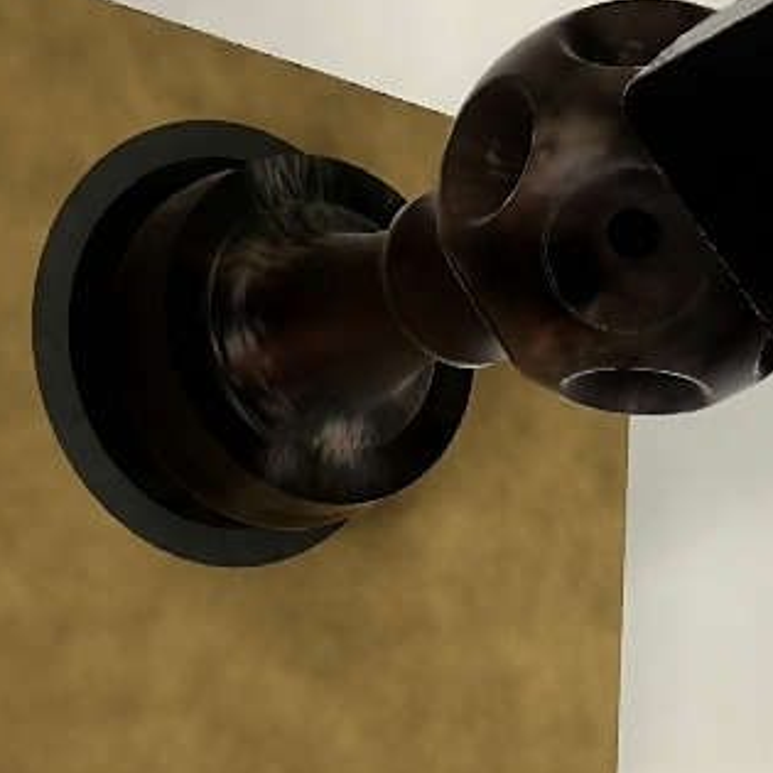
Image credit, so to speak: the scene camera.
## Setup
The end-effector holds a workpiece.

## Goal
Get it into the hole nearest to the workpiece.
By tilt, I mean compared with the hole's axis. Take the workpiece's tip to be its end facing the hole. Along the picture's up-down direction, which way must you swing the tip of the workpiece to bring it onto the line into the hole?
Upward
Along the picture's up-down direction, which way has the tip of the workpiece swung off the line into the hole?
Downward
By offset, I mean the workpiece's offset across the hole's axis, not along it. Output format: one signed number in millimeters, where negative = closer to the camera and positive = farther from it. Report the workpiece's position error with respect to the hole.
1
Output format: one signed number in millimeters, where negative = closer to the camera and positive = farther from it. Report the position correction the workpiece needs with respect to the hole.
-1
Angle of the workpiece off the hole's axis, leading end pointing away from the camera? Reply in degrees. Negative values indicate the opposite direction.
4.5
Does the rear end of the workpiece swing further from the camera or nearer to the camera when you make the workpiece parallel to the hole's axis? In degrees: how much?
further, 4.5°
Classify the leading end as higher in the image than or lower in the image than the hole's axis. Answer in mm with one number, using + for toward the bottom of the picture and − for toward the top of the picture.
1
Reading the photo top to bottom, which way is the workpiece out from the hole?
Toward the bottom
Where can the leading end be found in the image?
(272, 351)
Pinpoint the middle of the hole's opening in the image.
(235, 342)
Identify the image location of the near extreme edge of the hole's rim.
(72, 374)
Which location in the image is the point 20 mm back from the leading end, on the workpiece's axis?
(406, 292)
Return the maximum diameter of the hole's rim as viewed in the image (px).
376 px
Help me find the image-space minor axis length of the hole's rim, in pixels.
308 px
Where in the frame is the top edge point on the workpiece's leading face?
(224, 177)
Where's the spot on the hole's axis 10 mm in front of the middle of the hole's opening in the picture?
(306, 327)
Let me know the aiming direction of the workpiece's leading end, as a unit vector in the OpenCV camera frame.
[-0.57, 0.19, 0.80]
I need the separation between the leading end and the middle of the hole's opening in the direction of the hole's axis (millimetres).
4 mm
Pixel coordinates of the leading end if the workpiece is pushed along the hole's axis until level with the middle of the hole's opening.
(246, 356)
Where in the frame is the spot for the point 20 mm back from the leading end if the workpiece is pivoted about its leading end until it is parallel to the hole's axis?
(430, 320)
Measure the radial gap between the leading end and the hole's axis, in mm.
2 mm
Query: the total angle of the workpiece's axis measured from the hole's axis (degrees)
8.1°
